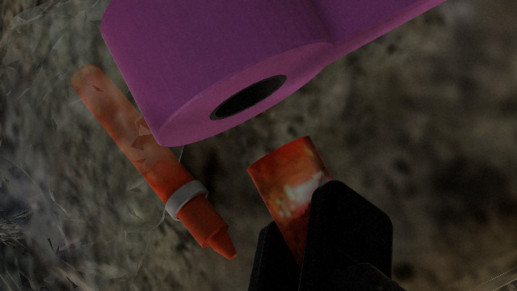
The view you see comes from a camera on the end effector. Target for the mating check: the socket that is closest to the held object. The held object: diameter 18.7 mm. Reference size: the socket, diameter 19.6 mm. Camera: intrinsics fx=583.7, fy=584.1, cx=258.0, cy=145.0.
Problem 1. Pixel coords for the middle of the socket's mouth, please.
(248, 98)
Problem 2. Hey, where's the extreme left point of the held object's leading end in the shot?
(247, 170)
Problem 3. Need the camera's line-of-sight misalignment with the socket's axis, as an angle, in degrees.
77.1°
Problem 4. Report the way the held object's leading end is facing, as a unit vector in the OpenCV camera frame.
[-0.47, -0.87, 0.15]
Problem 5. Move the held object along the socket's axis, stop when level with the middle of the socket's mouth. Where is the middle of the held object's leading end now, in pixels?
(249, 100)
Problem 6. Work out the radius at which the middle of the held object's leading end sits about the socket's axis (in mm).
2 mm
